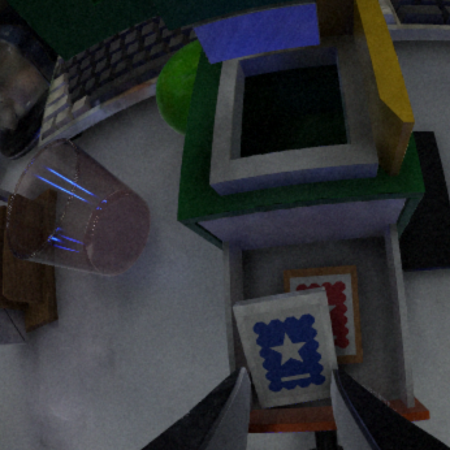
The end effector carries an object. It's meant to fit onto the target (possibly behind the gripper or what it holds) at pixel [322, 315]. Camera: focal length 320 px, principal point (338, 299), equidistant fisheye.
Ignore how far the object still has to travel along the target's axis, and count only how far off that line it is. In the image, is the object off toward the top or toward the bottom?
Bottom
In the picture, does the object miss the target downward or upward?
It misses downward in the picture.
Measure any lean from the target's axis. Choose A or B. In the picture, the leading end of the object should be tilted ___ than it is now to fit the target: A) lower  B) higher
A
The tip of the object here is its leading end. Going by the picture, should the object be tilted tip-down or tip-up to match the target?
tip-down
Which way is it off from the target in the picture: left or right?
Left
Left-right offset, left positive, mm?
10.5 mm
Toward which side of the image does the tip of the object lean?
Left
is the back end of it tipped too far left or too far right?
right
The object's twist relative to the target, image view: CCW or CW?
CCW
